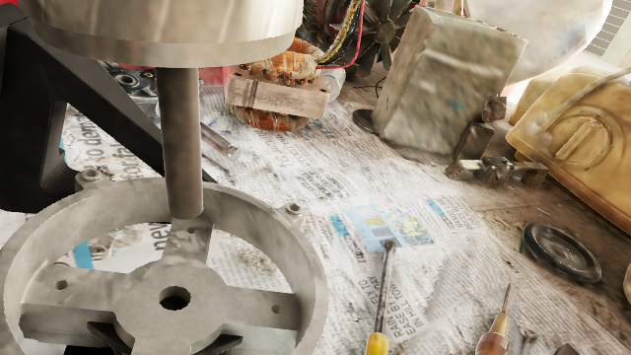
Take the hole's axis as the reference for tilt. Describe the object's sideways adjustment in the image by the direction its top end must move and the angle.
Right, 9°
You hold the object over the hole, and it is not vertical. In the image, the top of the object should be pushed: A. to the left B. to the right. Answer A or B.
B
